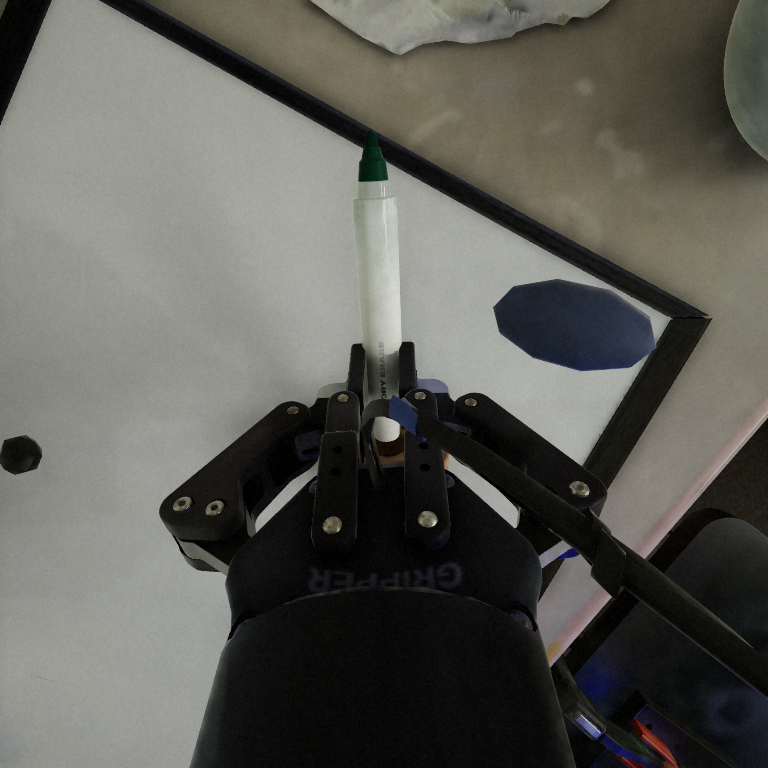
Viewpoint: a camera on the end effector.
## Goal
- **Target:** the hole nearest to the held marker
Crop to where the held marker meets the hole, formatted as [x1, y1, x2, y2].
[320, 330, 480, 490]
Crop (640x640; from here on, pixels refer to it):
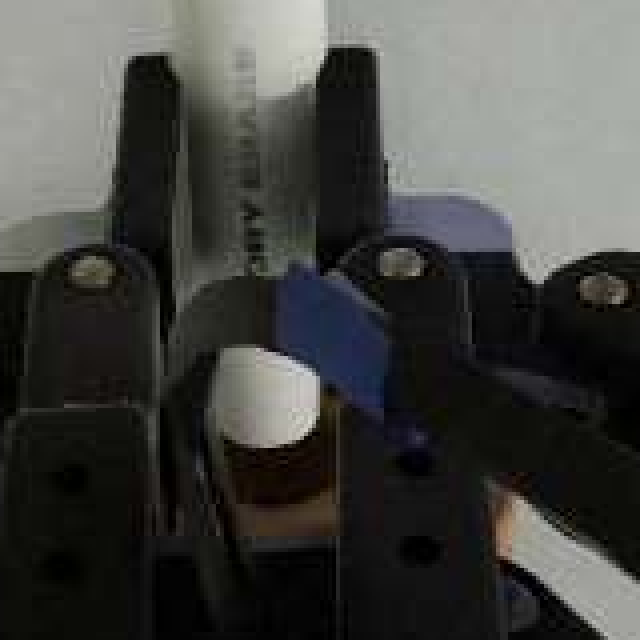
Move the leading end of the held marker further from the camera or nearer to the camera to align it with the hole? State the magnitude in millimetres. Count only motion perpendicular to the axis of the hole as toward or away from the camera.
nearer, 3.4 mm
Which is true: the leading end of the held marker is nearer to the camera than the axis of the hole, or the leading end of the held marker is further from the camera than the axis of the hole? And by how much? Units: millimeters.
further, 3.4 mm
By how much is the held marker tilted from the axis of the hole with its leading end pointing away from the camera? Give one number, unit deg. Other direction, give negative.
-6
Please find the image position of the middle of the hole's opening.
(272, 451)
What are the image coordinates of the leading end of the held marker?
(266, 420)
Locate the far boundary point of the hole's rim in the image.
(269, 399)
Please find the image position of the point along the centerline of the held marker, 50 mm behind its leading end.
(247, 59)
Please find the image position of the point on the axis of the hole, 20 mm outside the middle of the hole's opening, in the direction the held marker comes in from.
(265, 327)
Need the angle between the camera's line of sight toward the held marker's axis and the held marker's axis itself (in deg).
55 degrees
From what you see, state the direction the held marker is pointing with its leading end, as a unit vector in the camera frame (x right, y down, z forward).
[0.05, 0.88, 0.47]
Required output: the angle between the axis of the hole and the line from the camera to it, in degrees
48 degrees
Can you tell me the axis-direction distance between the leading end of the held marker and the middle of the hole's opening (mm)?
2.2 mm
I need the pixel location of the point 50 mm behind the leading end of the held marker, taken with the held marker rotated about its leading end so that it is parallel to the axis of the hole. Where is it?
(247, 80)
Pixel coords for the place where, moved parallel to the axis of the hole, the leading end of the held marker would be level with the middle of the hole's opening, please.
(267, 433)
